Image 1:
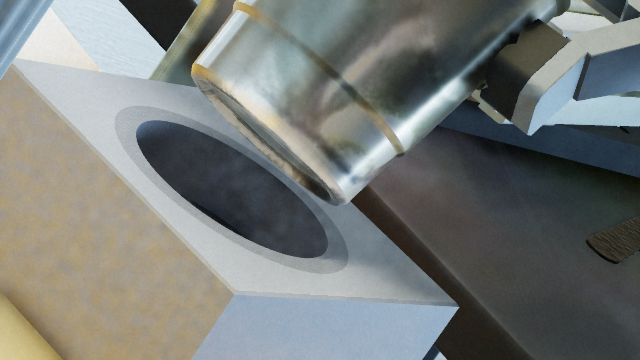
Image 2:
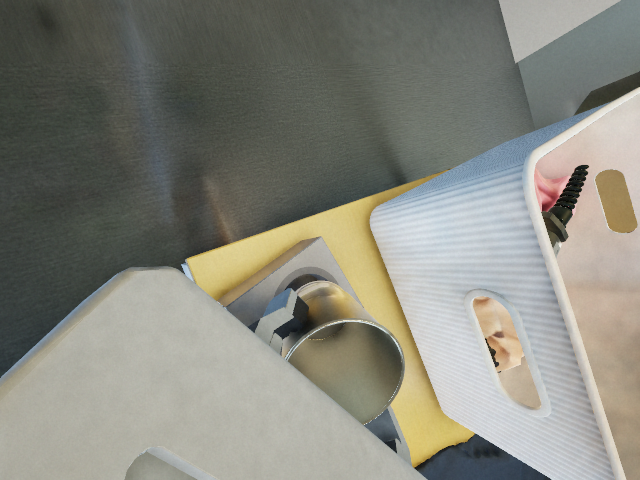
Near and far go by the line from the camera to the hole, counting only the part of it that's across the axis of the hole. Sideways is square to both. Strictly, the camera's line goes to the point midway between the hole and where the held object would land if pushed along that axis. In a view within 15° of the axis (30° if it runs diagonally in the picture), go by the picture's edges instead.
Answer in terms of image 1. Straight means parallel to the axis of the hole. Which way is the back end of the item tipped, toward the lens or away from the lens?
Away from the lens
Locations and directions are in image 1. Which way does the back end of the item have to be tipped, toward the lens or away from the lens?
Toward the lens
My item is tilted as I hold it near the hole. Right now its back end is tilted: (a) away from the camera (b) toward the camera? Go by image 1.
a
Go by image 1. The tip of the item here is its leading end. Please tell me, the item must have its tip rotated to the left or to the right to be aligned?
To the right.
